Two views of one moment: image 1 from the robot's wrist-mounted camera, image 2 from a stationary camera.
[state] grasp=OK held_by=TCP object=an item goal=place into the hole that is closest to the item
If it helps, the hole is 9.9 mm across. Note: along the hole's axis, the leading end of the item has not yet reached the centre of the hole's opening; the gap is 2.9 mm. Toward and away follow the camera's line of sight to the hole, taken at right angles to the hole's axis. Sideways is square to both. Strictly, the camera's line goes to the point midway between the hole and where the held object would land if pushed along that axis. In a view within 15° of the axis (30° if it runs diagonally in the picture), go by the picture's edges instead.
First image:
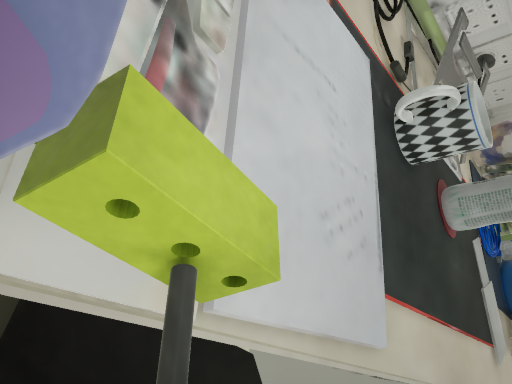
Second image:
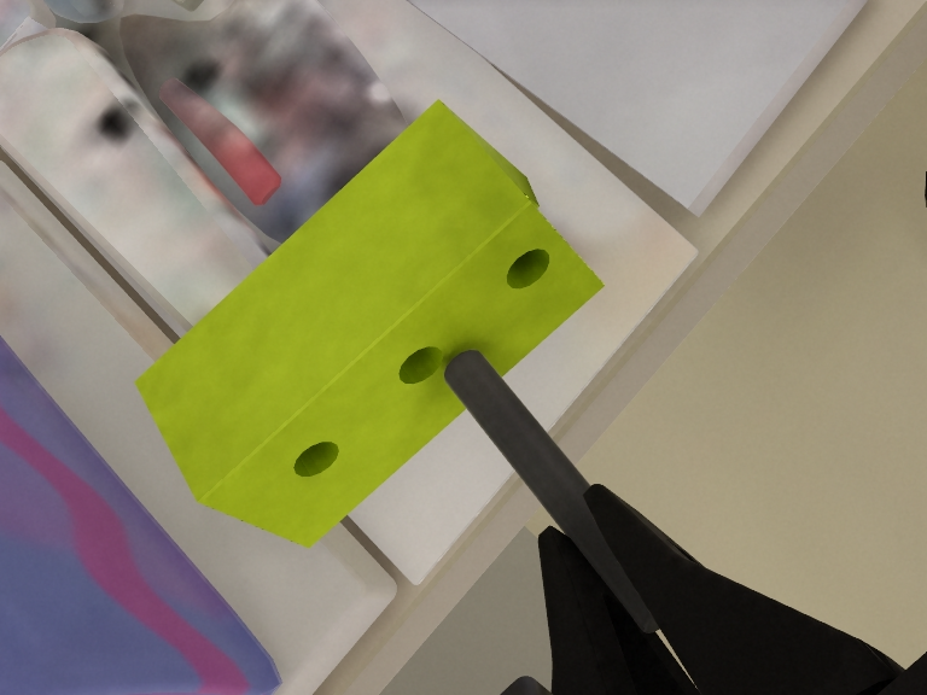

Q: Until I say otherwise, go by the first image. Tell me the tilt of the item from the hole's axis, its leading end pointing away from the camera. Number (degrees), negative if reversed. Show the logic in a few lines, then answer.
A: If it were straight, the item would be seen about 62° from end-on
It's seen about 65° from end-on
Its back end leans 65 - 62 = 3° away from the camera, so its leading end points towards the camera
Final answer: -3

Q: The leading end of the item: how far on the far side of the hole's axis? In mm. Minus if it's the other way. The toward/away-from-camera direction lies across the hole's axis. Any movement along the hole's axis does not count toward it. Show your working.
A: The first image: leading end at [184, 268], hole at [185, 250]
The second image: leading end at [461, 364], hole at [420, 365]
Let g be the gap along the axis, d the offset away from the first image's camera, and s the offset to the right in the first image
s ≈ 0.2 mm
In the first image it looks 6.3 mm out along the axis: 0.87 g + 0.5 d = 6.3
In the second image it looks 6.6 mm across the axis (right is positive): 0.84 d + 0.54 s = 6.6
Solving: g = 2.8 mm, d = 7.7 mm
Final answer: 7.7

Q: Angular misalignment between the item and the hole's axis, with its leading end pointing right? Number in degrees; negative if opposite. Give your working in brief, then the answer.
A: Leading end at [184, 268]
30 mm back along its center line: [174, 359]
If it were straight, that would be at [175, 358]
The difference has a component of 0.5 px left
At about 3.35 px/mm, that's 0.5 / 3.35 = 0.1 mm
Its back end leans asin(0.1 / 30) = 0° that way
Final answer: 0

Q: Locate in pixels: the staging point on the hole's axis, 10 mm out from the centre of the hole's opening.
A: [182, 277]

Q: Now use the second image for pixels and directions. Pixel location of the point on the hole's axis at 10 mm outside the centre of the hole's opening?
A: [446, 400]

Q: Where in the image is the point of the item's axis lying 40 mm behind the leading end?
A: [578, 510]

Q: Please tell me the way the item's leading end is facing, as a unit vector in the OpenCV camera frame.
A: [-0.53, -0.65, 0.54]

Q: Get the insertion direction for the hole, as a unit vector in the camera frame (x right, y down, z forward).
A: [-0.50, -0.66, 0.57]

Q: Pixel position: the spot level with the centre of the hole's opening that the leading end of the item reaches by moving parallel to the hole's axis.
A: [454, 355]

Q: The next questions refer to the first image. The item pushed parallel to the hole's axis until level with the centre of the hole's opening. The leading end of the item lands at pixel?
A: [185, 261]

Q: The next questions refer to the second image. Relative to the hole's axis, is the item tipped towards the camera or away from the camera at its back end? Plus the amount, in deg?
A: Away, 1°

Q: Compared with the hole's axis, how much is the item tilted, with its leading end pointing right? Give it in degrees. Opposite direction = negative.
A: -2

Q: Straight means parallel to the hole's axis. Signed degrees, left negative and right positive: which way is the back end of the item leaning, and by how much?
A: +2°
